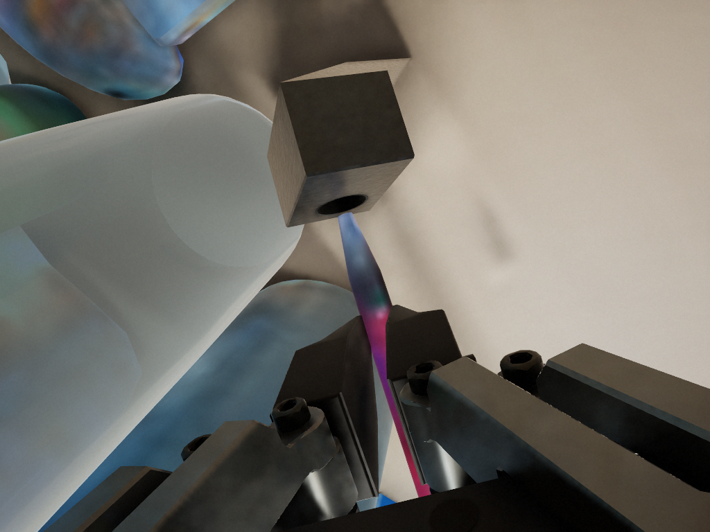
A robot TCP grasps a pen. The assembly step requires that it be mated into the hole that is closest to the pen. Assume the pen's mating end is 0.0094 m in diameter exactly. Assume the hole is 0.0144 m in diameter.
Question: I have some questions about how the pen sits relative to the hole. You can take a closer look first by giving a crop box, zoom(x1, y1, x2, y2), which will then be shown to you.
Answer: zoom(280, 160, 430, 310)
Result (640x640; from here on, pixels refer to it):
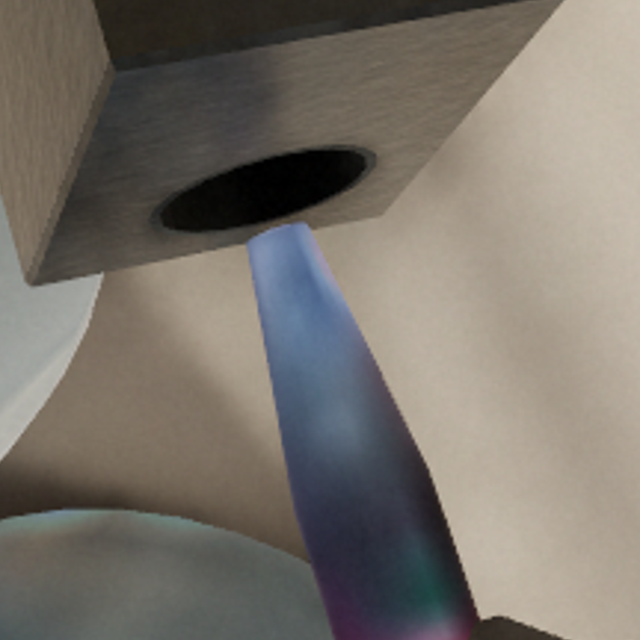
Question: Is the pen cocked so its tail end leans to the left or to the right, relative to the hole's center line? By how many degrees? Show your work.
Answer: Leading end at [276, 234]
20 mm back along its center line: [369, 516]
If it were straight, that would be at [360, 517]
The difference has a component of 9.8 px to the right
At about 15.2 px/mm, that's 9.8 / 15.2 = 0.6 mm
Its tail end leans asin(0.6 / 20) = 2° that way, so its leading end points to the left
Final answer: 2° right
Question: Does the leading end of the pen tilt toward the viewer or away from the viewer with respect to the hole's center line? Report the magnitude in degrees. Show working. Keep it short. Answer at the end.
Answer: If it were straight, the pen would be seen about 75° from end-on
It's seen about 79° from end-on
Its tail end leans 79 - 75 = 4° away from the viewer, so its leading end points toward the viewer
Final answer: 4° toward
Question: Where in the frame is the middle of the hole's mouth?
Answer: [263, 192]
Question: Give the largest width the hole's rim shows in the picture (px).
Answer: 215
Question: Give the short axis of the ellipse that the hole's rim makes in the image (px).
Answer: 59
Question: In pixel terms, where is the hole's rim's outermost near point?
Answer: [254, 162]
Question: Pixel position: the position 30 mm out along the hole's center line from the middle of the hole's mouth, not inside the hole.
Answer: [388, 618]
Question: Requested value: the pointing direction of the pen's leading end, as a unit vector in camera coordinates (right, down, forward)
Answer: [-0.31, -0.95, 0.09]
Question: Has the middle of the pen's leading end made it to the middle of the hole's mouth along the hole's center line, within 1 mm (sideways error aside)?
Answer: No
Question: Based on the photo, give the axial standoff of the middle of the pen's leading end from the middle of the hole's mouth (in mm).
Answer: 3.2
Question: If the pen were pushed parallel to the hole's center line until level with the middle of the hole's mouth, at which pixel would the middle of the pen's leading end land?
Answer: [264, 190]
